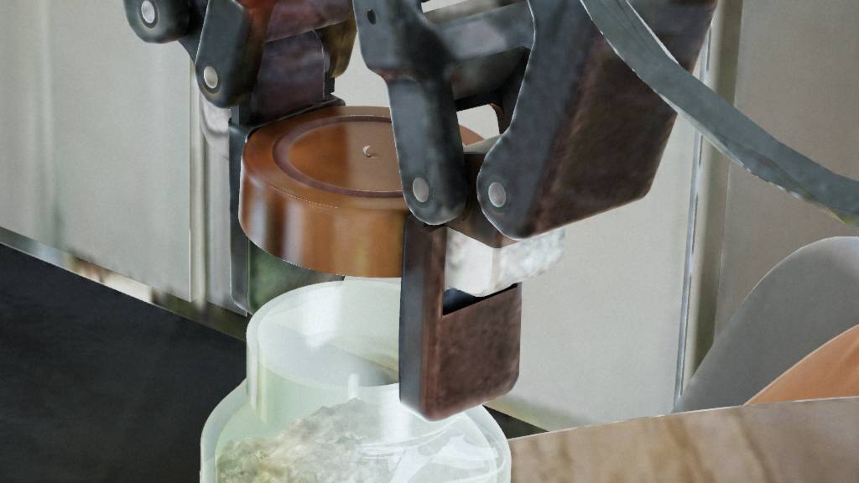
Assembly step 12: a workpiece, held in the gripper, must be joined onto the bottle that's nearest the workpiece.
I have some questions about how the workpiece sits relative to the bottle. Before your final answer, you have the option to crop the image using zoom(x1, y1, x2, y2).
zoom(160, 73, 570, 483)
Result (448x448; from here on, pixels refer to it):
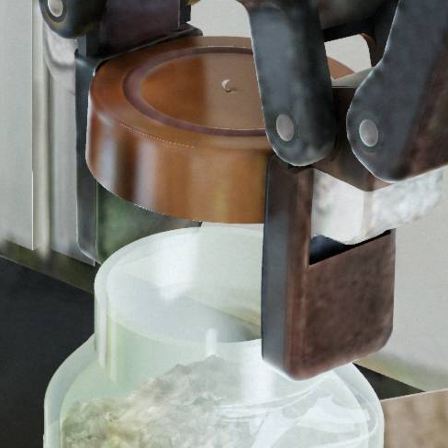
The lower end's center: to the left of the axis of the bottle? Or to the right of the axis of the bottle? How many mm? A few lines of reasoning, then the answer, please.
Lower end at [228, 161], bottle at [216, 286]
Gap along the axis ≈ 20.6 mm
Pushed straight on, it lands at [226, 275]
Its miss has a component of 9.9 px to the right
Scale that way ≈ 6.32 px/mm
Offset = 9.9 / 6.32 = 1.6 mm
=> Right, 1.6 mm
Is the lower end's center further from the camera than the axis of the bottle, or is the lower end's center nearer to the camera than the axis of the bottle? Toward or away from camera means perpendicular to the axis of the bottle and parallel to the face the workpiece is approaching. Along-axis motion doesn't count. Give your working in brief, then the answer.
Lower end at [228, 161], bottle at [216, 286]
Gap along the axis ≈ 20.6 mm
Pushed straight on, it lands at [226, 275]
Its miss has a component of 10.8 px further from the camera
Scale that way ≈ 3.18 px/mm
Offset = 10.8 / 3.18 = 3.4 mm
=> Further
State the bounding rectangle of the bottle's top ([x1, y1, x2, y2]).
[93, 226, 337, 349]
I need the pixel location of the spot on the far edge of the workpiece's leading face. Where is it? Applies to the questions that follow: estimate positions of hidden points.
[229, 102]
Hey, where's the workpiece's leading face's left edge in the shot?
[82, 154]
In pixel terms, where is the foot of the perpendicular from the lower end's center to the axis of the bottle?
[218, 171]
